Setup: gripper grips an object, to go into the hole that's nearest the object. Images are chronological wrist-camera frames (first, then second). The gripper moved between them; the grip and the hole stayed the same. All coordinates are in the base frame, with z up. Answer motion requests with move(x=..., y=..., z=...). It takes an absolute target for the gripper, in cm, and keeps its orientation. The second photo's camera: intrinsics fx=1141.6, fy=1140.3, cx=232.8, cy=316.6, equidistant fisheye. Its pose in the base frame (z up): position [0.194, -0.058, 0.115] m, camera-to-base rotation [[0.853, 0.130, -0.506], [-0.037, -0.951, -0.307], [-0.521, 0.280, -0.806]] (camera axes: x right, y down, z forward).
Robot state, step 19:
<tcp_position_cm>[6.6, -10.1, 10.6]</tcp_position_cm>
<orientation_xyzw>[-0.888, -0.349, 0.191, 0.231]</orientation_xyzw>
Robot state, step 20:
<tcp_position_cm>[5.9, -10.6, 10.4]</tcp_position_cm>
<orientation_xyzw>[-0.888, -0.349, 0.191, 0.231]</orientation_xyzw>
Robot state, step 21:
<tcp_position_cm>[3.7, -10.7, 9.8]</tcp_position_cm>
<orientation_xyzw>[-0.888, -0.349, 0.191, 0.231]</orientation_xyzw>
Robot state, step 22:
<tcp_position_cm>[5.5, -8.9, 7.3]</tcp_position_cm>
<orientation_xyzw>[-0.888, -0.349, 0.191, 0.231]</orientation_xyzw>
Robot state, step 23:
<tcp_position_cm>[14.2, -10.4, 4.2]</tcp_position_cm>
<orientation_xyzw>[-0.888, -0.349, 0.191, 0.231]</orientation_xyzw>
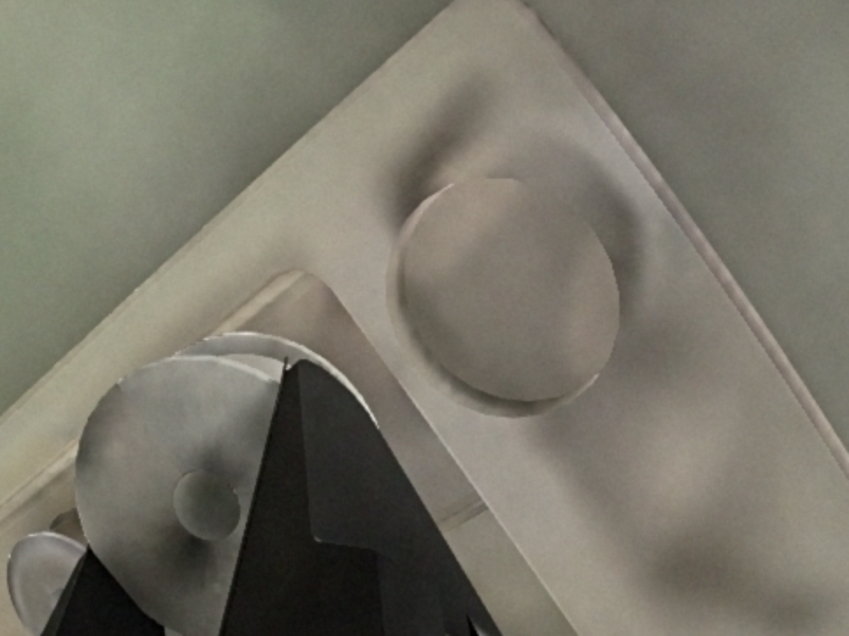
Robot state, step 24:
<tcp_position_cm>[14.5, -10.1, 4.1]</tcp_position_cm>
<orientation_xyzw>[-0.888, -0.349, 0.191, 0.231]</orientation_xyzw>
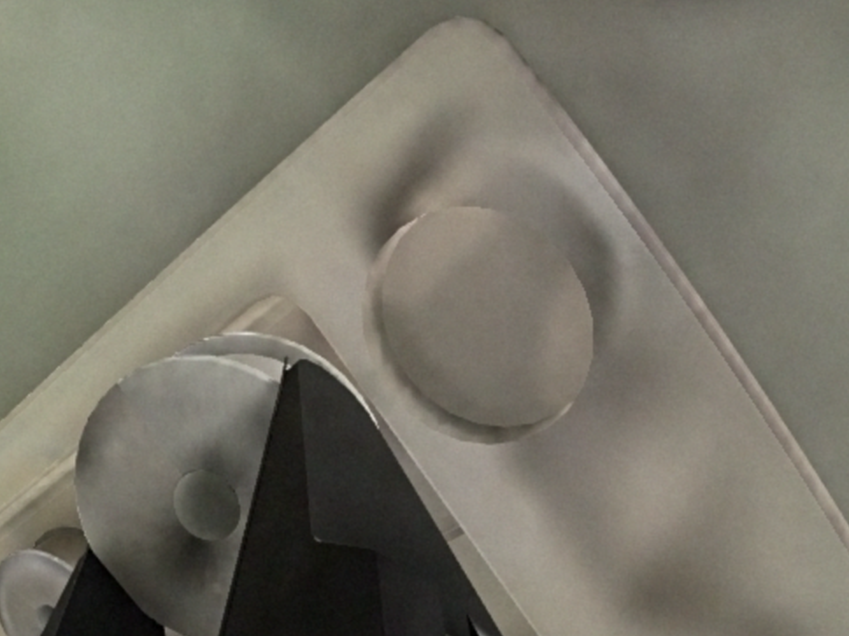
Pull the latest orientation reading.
[-0.888, -0.349, 0.191, 0.231]
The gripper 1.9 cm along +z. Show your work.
Now at [14.5, -10.1, 4.1]
Move by [0.0, 0.0, 1.9]
x: 14.5 + 0.0 = 14.5
y: -10.1 + 0.0 = -10.1
z: 4.1 + 1.9 = 6.0
Answer: move(x=14.5, y=-10.1, z=6.0)
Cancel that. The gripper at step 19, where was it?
[6.6, -10.1, 10.6]
